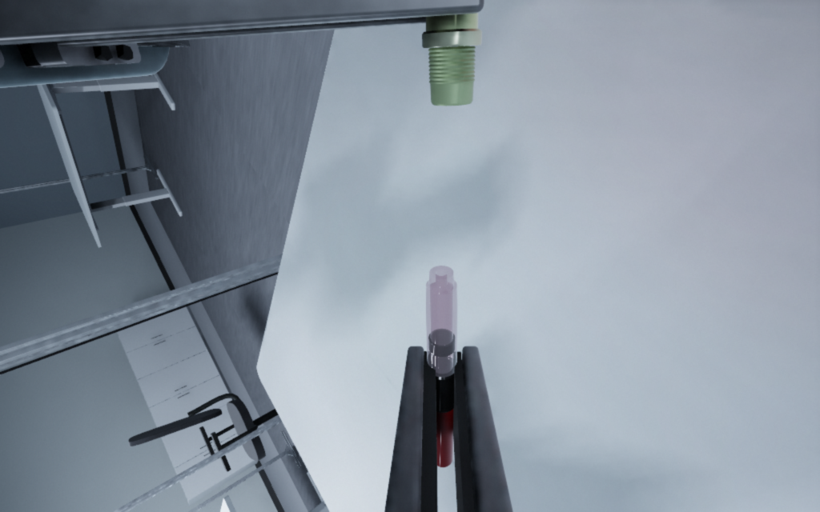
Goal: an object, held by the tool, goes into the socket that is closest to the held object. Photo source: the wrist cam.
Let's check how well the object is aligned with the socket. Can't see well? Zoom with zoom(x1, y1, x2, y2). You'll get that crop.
zoom(270, 40, 620, 390)
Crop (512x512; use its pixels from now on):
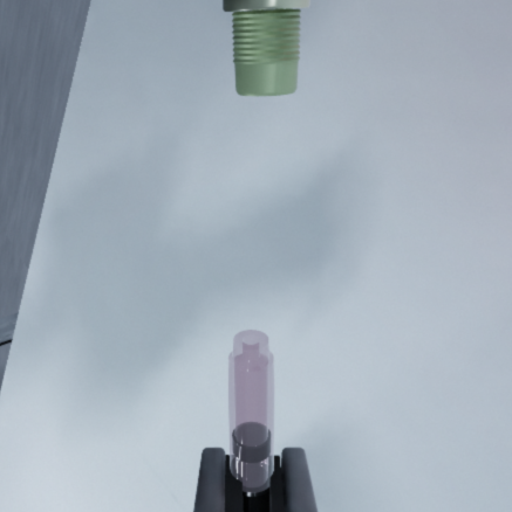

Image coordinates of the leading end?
(251, 339)

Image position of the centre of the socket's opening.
(266, 92)

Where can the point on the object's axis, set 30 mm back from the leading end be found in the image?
(251, 477)

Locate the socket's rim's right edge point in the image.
(293, 91)

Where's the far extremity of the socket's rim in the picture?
(266, 90)

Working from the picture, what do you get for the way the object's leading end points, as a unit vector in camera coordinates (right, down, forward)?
[-0.05, -0.84, -0.53]

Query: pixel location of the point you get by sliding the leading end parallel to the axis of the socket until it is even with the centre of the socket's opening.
(247, 99)

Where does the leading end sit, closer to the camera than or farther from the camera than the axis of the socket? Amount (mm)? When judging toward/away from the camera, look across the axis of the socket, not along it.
Closer, 6.8 mm

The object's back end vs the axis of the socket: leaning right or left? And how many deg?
0 degrees

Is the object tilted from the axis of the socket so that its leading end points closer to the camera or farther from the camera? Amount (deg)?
Closer, 6 degrees

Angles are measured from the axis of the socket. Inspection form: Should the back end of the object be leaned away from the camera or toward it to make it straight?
The back end should be leaned 6° toward the camera.

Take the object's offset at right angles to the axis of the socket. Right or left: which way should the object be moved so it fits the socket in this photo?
right
